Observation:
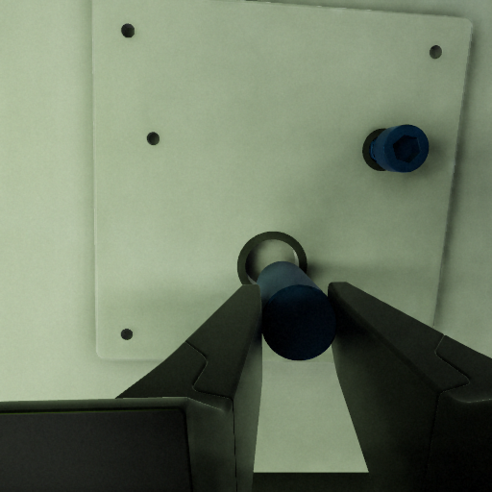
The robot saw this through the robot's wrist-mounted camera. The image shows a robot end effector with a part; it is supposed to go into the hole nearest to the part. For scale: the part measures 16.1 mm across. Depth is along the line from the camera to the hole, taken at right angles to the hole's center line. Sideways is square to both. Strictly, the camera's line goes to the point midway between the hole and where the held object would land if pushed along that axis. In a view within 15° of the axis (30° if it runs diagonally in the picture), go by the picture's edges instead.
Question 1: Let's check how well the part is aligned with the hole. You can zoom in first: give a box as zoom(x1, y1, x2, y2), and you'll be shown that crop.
zoom(180, 200, 390, 410)
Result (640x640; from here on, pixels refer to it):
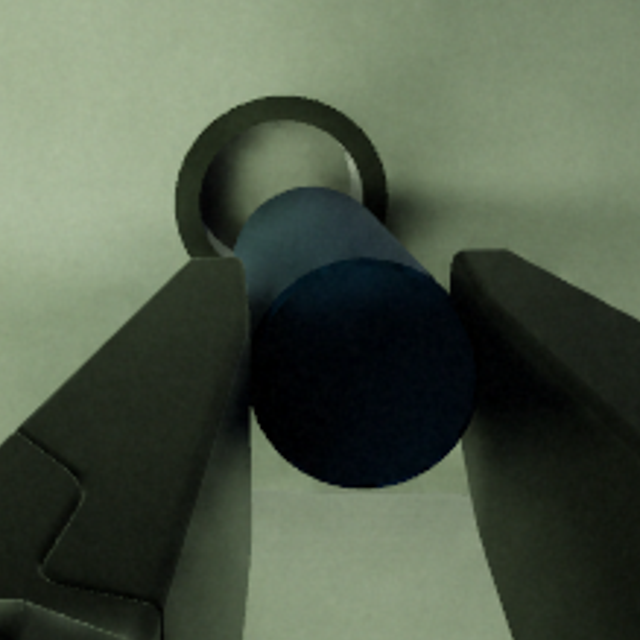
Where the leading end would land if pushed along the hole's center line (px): (307, 257)
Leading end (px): (311, 263)
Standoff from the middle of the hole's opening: 2.5 mm
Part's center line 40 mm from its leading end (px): (351, 347)
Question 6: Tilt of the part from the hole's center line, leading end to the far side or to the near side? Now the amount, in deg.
Far side, 8°
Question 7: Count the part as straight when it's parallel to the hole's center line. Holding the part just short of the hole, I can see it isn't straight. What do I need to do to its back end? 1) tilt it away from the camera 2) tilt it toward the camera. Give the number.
1
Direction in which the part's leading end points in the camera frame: [0.00, -0.07, 1.00]
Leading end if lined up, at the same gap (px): (284, 207)
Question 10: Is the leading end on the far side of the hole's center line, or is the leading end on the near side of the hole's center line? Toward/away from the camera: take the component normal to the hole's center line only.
Far side
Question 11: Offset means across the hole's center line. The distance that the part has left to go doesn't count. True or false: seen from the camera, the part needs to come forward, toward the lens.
True
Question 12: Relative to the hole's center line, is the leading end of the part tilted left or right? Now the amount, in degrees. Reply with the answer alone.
0°
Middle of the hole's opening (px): (281, 201)
